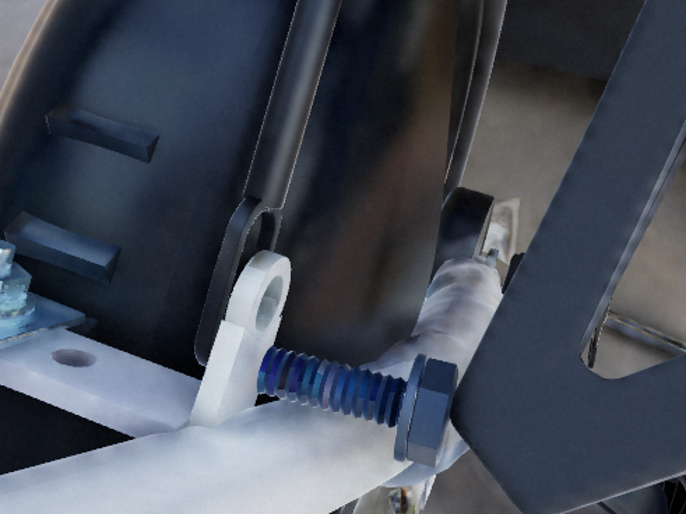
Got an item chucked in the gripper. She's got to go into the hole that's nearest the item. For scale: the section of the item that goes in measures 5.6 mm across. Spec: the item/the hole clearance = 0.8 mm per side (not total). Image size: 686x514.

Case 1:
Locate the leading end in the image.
(266, 369)
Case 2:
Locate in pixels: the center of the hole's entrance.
(269, 303)
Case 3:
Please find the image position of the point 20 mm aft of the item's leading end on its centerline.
(432, 411)
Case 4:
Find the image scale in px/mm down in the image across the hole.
8.4
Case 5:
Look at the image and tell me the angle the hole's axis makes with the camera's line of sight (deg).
72 degrees
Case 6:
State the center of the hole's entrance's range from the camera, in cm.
8.7 cm
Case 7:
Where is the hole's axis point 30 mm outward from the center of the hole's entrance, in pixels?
(509, 381)
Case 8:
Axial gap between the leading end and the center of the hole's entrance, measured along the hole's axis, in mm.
3 mm
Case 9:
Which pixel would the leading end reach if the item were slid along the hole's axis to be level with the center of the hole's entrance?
(245, 362)
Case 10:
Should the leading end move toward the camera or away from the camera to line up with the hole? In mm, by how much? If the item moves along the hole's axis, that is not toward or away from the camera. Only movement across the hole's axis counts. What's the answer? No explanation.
away, 1 mm
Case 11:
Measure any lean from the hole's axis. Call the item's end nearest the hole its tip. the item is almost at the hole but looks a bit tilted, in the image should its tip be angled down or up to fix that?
its tip should be angled up.
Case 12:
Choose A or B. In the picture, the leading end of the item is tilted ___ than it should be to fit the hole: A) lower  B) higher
A
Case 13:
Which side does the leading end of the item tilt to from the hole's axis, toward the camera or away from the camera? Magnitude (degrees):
0 degrees
